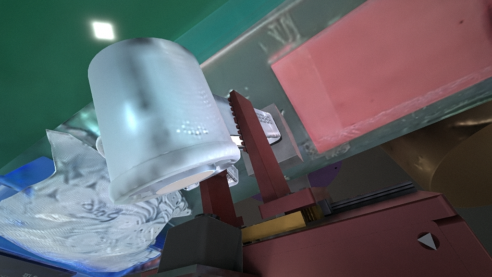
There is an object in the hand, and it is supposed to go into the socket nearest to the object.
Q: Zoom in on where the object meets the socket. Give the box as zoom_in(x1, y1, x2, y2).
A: zoom_in(170, 20, 320, 170)
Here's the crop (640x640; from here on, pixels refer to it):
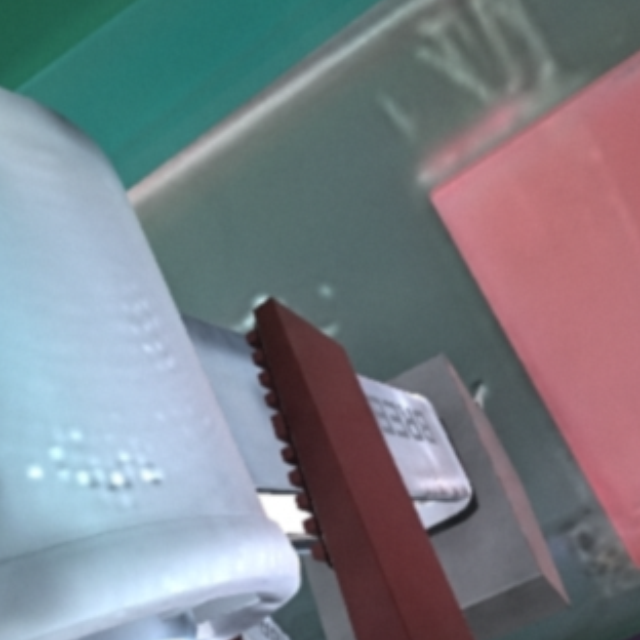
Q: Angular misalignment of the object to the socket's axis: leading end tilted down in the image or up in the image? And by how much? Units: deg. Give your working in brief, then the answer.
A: Leading end at (401, 471)
50 mm back along its center line: (303, 459)
If it were straight, that would be at (315, 388)
The difference has a component of 63.4 px down in the image
At about 4.53 px/mm, that's 63.4 / 4.53 = 14.0 mm
Its back end leans asin(14.0 / 50) = 16° that way, so its leading end points up in the image
Final answer: up, 16°
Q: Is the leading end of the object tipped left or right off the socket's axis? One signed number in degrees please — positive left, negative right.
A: -4
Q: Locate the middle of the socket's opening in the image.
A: (408, 483)
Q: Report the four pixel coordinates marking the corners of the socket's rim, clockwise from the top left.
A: (341, 458), (438, 408), (483, 512), (377, 561)
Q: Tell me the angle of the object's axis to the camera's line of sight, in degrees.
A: 23°
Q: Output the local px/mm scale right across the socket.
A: 3.5
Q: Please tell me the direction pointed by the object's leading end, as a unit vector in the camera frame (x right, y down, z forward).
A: [0.48, 0.01, 0.88]
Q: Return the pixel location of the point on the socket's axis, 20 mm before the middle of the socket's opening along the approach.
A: (381, 457)
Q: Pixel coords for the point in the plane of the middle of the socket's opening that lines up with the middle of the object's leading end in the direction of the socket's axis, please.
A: (416, 485)
